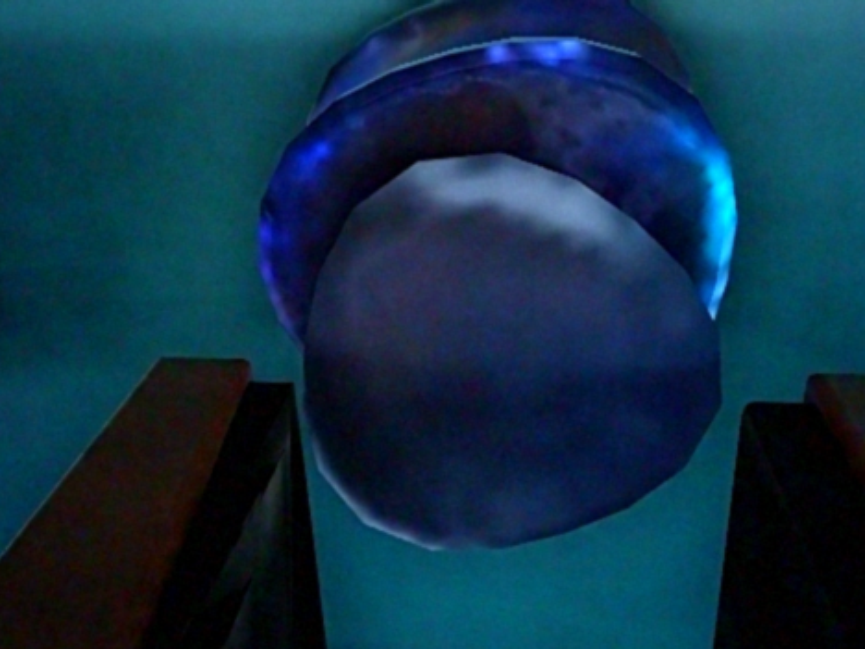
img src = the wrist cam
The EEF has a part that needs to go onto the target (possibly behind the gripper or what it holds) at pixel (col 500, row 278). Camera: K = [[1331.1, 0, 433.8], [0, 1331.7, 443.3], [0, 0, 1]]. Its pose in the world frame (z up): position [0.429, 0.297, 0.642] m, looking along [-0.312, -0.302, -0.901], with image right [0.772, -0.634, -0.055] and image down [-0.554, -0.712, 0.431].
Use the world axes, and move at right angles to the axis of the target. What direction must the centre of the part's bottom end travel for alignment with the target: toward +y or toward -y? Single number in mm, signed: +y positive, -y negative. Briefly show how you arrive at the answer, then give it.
Move to the right ≈ -0.1 mm, along [0.77, -0.64, 0.00]
Move away from the viewer ≈ -3.4 mm, along [-0.64, -0.77, 0.00]
y: -0.1 × -0.64 + -3.4 × -0.77 = 2.7 mm
Answer: 2.7

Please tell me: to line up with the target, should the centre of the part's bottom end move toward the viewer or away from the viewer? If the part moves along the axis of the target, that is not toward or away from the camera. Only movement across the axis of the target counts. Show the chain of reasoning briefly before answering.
Leading end at (500, 362), target at (500, 278)
Gap along the axis ≈ 2.6 mm
Pushed straight on, it lands at (501, 343)
Its miss has a component of 64.9 px away from the viewer
Scale that way ≈ 19.25 px/mm
Offset = 64.9 / 19.25 = 3.4 mm
Answer: Toward

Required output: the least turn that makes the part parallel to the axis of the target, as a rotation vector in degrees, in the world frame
[-1, -1, 0]

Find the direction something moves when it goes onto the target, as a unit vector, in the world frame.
[0.00, 0.00, -1.00]

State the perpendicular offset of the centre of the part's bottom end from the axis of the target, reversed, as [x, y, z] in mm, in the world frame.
[2.1, 2.7, 0.0]

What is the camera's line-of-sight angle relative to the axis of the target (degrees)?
18

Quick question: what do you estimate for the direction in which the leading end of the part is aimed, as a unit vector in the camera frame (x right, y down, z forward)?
[0.03, -0.43, 0.90]

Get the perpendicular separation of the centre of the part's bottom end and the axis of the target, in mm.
3.4
